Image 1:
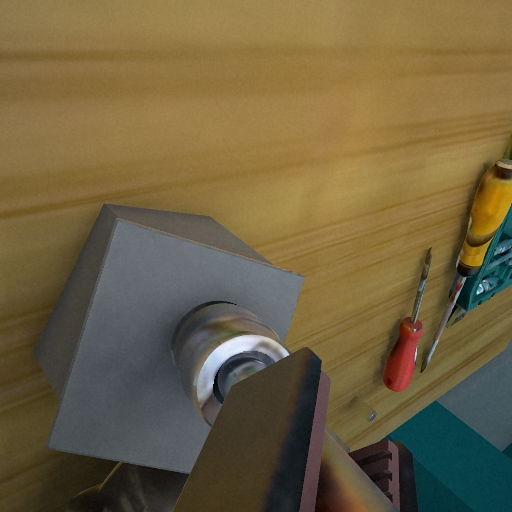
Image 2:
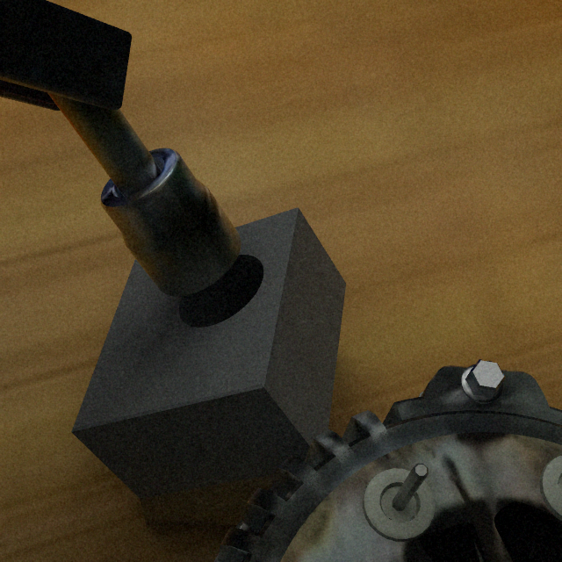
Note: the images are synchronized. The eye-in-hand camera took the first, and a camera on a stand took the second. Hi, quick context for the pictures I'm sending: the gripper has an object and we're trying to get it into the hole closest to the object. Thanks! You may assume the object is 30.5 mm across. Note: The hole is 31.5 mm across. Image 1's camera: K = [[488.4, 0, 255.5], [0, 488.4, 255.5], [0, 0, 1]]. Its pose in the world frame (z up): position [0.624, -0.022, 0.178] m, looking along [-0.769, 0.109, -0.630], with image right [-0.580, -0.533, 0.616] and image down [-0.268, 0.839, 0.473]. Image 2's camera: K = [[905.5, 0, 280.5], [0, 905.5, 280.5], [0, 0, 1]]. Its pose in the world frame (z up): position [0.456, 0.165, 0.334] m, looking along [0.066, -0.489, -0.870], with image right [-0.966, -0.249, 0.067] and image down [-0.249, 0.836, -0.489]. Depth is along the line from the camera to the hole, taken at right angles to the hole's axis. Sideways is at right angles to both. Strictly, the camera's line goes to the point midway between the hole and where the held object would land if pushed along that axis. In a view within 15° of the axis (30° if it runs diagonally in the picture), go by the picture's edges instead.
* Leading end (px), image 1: (221, 349)
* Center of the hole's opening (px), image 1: (217, 345)
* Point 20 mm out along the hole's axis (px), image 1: (228, 362)
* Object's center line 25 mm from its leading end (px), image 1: (238, 372)
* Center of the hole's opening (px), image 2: (220, 289)
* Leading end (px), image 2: (200, 262)
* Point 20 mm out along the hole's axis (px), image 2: (188, 246)
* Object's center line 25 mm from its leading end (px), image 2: (158, 204)
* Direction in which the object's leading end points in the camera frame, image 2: [0.46, 0.69, 0.56]
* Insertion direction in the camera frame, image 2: [0.46, 0.68, 0.57]
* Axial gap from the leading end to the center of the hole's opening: 11.8 mm
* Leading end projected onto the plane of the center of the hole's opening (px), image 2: (218, 287)
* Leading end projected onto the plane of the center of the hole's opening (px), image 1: (215, 340)

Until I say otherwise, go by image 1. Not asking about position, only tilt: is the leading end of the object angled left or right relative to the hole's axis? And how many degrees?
1 degree left

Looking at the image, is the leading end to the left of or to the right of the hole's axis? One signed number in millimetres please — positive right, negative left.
-0.6

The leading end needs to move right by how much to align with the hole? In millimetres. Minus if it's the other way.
+0.6

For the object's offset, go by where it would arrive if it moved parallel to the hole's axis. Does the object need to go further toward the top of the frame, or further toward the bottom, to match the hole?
Further toward the bottom

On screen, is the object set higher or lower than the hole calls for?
higher
